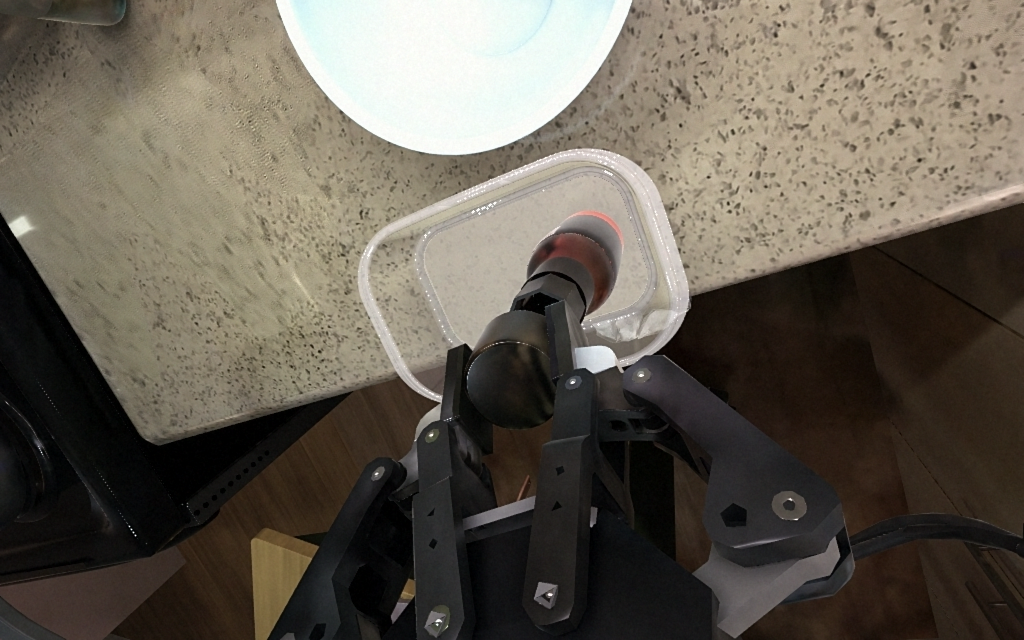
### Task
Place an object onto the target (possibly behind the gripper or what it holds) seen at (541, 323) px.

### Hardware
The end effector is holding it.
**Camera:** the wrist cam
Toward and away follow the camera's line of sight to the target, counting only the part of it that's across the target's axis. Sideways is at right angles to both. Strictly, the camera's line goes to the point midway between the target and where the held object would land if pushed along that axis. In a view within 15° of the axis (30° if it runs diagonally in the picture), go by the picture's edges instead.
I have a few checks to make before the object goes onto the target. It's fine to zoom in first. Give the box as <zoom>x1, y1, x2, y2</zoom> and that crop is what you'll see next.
<zoom>390, 270, 590, 470</zoom>
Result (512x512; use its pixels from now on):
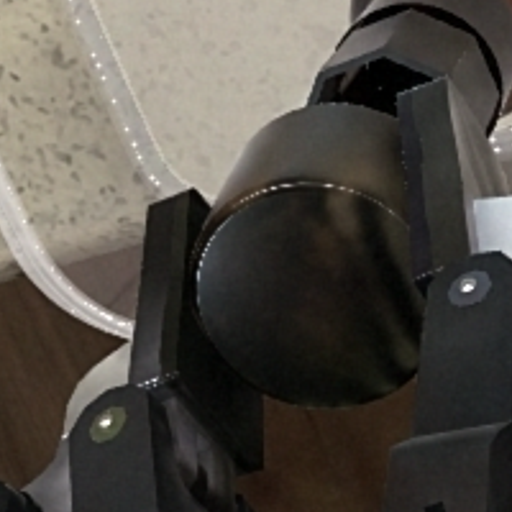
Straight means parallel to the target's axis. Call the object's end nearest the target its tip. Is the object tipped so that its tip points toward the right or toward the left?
Its tip points toward the left.
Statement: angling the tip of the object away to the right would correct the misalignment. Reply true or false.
true
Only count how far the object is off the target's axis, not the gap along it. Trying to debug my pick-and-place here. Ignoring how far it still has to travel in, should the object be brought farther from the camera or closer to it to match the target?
Closer
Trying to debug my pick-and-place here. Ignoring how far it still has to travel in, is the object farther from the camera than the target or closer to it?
Farther
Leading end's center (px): (341, 212)
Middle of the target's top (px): (386, 137)
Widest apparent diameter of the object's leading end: 236 px
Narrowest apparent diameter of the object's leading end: 211 px
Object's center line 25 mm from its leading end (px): (317, 299)
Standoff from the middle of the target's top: 17.8 mm
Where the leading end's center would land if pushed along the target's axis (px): (369, 167)
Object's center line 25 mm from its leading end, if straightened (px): (293, 291)
